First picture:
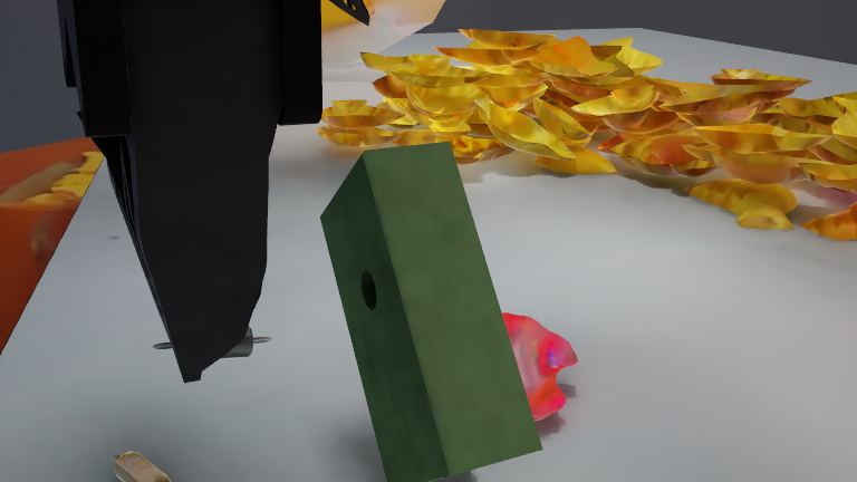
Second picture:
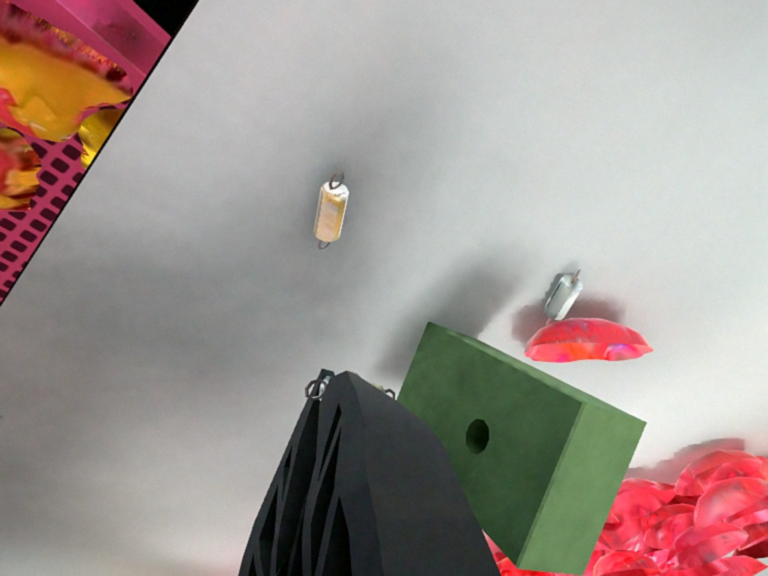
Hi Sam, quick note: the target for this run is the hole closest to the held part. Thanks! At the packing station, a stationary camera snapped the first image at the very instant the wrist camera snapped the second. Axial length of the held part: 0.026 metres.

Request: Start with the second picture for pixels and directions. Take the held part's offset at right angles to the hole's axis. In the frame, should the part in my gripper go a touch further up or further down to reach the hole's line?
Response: down

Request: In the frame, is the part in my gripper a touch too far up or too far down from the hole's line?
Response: up

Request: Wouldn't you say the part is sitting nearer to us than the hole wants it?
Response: No

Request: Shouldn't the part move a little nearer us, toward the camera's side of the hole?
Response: Yes

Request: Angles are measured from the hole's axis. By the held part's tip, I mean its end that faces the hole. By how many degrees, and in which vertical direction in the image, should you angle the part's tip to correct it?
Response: 6° down

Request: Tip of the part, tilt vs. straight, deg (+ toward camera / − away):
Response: -5°
